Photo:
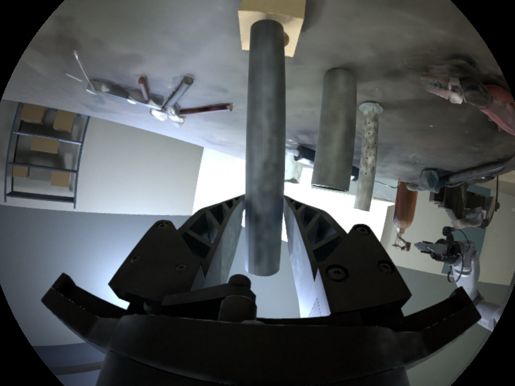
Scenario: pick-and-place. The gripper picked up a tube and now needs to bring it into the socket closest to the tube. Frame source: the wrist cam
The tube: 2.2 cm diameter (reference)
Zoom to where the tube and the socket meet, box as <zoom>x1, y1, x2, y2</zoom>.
<zoom>170, 0, 360, 190</zoom>
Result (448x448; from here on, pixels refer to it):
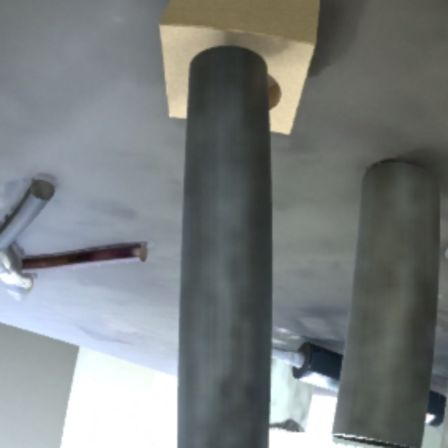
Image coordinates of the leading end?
[228, 68]
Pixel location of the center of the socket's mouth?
[244, 90]
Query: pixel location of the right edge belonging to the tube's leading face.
[267, 73]
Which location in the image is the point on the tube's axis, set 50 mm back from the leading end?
[227, 215]
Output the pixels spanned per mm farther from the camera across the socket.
1.9
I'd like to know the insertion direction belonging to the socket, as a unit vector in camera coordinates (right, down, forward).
[0.18, -0.98, -0.03]
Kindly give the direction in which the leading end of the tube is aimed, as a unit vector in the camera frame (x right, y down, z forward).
[0.02, -0.99, -0.14]
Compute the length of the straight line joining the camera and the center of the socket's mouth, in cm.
16.3 cm
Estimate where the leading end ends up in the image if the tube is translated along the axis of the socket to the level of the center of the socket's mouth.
[234, 46]
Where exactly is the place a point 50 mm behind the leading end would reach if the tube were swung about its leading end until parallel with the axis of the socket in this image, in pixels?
[194, 203]
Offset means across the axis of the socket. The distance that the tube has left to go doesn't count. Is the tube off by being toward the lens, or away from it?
Toward the lens, 19.4 mm.
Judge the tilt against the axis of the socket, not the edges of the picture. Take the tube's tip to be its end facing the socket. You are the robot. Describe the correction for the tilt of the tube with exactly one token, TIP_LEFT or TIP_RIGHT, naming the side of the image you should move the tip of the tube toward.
TIP_RIGHT
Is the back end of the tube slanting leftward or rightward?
It slants rightward.
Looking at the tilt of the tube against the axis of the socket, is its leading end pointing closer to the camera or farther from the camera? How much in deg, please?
Closer, 5 deg
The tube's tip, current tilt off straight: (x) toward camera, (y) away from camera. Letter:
x
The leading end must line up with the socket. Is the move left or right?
Right
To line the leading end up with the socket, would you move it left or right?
Right
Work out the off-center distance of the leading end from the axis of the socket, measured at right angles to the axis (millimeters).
20.4 mm
